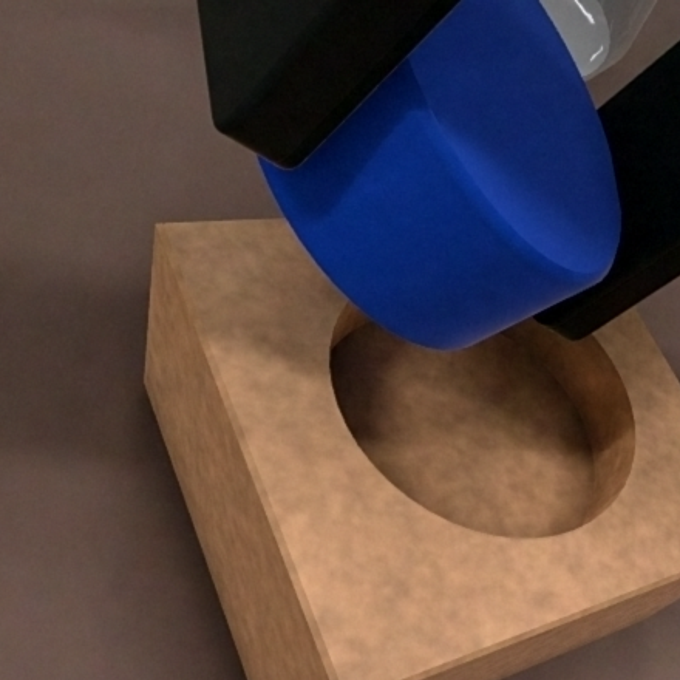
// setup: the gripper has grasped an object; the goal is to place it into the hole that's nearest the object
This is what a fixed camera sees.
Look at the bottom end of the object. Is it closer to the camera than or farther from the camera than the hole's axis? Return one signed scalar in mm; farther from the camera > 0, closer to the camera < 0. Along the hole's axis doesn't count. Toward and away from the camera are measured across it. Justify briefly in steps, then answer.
Lower end at [394, 182], hole at [492, 387]
Gap along the axis ≈ 12.1 mm
Pushed straight in, it lands at [364, 261]
Its miss has a component of 48.8 px farther from the camera
Scale that way ≈ 6.09 px/mm
Offset = 48.8 / 6.09 = 8.0 mm
=> +8.0
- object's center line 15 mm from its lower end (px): [505, 104]
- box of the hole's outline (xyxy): [329, 260, 634, 538]
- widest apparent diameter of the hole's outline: 333 px
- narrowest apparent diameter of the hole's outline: 245 px
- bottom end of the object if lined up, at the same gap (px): [538, 322]
